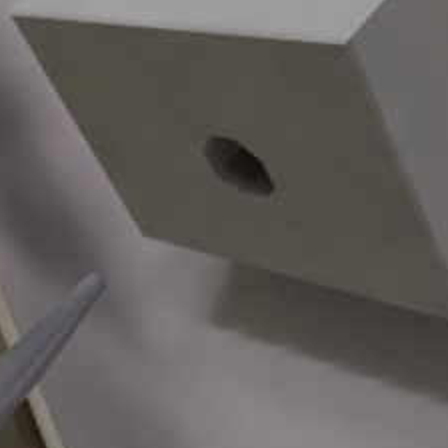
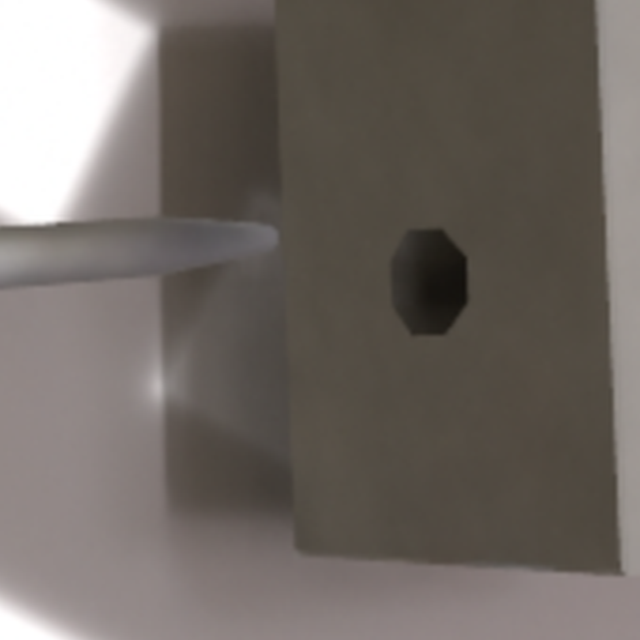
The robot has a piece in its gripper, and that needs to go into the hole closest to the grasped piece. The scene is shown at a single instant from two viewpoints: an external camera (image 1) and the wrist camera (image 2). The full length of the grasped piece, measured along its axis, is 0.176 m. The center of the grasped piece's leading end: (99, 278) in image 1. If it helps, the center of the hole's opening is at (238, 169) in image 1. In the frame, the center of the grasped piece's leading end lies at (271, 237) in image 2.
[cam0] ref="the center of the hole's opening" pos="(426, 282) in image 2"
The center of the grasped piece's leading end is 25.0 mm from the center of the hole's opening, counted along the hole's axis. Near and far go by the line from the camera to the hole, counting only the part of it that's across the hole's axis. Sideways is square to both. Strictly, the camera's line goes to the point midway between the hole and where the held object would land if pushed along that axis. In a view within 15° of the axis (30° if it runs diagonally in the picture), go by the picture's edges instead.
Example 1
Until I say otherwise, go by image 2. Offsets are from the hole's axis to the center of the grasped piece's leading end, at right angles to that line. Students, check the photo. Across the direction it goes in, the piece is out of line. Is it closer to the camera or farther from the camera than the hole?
Closer
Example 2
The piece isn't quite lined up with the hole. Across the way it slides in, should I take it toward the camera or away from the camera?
away
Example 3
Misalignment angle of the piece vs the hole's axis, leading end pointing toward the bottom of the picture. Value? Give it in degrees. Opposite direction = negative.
-3
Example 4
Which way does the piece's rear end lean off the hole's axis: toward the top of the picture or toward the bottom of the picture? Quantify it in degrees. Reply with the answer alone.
Down, 3°
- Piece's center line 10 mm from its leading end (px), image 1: (53, 333)
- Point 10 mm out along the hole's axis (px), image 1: (196, 217)
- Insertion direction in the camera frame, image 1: [0.60, -0.64, 0.48]
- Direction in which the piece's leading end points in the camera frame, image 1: [0.56, -0.64, 0.53]
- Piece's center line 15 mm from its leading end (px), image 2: (165, 245)
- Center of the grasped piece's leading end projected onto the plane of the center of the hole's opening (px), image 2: (435, 237)
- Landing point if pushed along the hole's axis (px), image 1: (210, 156)
